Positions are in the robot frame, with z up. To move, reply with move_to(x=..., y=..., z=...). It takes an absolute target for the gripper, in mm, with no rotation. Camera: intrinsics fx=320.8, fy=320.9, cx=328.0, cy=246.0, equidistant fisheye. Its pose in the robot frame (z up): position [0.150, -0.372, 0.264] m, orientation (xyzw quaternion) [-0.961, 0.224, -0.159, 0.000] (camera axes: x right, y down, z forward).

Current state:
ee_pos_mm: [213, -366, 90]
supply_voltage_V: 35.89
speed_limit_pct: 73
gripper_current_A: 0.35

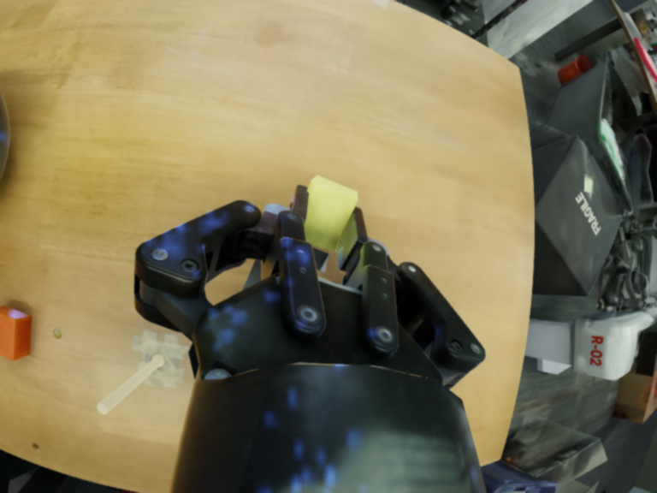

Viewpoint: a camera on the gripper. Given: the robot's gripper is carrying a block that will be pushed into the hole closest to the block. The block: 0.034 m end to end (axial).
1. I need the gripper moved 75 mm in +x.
move_to(x=288, y=-366, z=90)
